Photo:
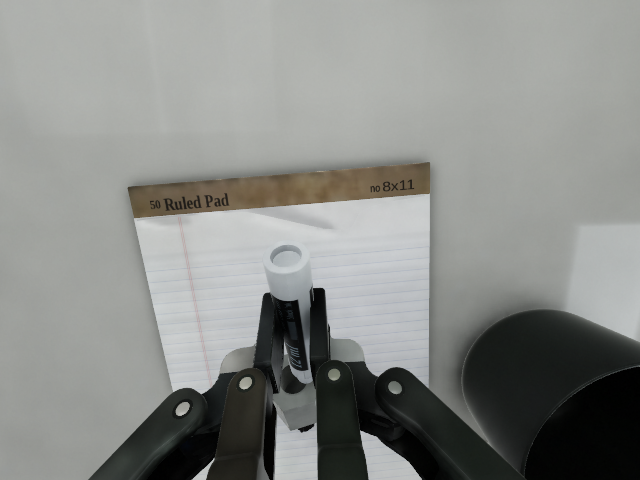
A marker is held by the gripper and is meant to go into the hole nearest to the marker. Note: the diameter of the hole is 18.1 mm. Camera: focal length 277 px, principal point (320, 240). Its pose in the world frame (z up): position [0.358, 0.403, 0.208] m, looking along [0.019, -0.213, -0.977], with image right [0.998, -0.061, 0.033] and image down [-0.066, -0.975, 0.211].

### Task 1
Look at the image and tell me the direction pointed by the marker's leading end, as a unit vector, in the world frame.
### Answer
[0.00, -0.87, -0.50]
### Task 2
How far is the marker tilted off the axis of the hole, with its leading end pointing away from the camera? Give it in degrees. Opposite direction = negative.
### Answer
-1
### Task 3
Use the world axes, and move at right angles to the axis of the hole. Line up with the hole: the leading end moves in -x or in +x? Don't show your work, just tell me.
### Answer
-x
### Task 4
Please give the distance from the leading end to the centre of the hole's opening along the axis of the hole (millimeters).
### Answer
3 mm
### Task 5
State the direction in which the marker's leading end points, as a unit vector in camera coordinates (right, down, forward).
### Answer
[0.04, 0.74, 0.67]
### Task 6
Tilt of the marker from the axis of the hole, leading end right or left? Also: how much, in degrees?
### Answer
0°
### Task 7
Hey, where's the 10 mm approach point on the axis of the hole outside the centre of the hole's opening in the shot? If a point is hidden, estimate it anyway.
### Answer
(291, 371)
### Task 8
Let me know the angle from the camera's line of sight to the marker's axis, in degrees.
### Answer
23°
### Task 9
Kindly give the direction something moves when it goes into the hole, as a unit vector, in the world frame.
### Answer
[0.00, -0.86, -0.51]
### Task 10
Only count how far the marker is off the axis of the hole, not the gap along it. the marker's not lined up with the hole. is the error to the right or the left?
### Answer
to the right
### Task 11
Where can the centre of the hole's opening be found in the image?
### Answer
(293, 378)
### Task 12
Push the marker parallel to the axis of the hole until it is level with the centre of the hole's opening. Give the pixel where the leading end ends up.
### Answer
(306, 375)
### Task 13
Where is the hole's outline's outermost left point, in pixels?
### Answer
(279, 382)
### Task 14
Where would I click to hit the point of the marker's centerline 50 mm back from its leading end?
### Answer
(299, 331)
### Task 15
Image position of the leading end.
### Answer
(306, 373)
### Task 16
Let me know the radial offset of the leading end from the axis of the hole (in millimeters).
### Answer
8 mm
